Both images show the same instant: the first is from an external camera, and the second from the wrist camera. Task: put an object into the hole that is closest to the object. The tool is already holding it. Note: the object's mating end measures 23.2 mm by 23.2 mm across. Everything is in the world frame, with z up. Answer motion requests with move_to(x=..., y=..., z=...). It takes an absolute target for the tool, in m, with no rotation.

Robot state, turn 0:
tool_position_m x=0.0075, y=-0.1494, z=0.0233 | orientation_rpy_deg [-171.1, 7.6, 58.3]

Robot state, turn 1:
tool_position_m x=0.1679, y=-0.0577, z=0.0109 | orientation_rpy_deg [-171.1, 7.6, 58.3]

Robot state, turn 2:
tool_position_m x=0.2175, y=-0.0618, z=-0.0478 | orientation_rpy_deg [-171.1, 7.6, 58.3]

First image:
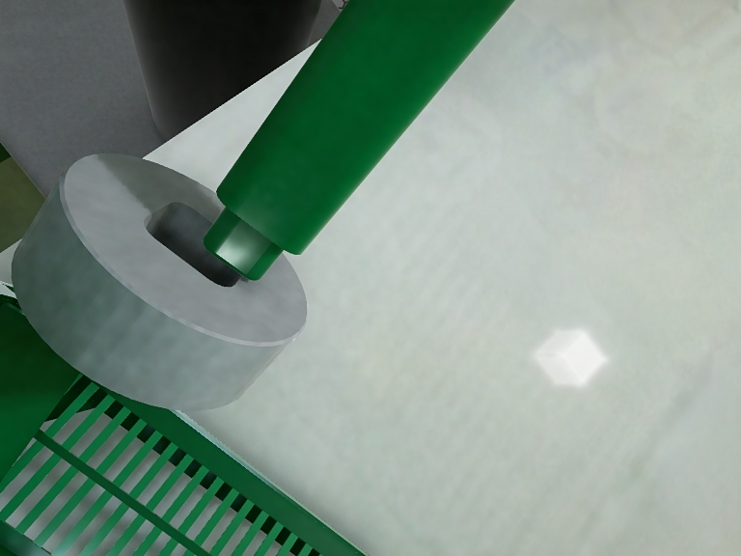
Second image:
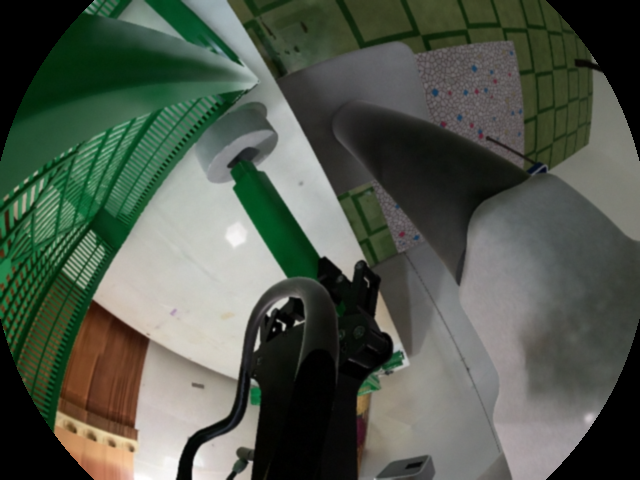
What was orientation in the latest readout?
[-171.1, 7.6, 58.3]
